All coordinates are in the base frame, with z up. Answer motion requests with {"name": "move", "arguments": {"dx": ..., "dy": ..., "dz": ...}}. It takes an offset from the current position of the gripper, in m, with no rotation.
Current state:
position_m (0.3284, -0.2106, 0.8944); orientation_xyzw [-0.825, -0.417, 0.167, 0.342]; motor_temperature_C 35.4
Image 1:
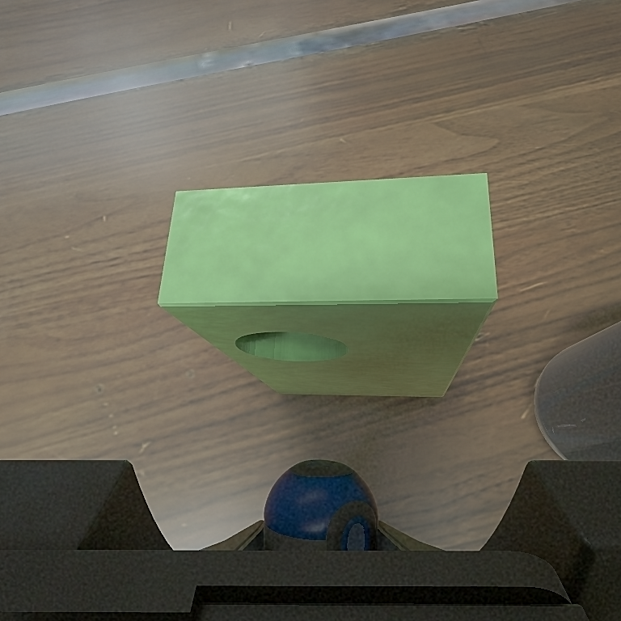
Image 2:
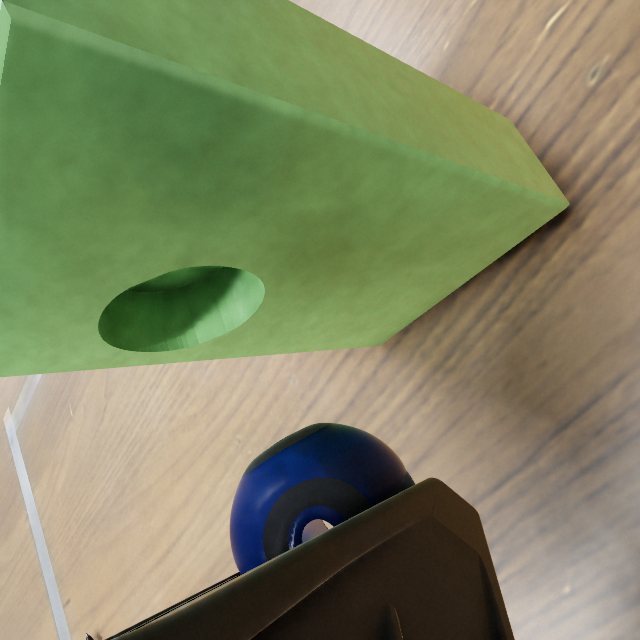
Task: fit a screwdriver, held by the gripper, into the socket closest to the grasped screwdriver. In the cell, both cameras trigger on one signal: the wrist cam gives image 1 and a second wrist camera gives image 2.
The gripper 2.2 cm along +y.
{"name": "move", "arguments": {"dx": 0.0000, "dy": 0.0220, "dz": 0.0000}}
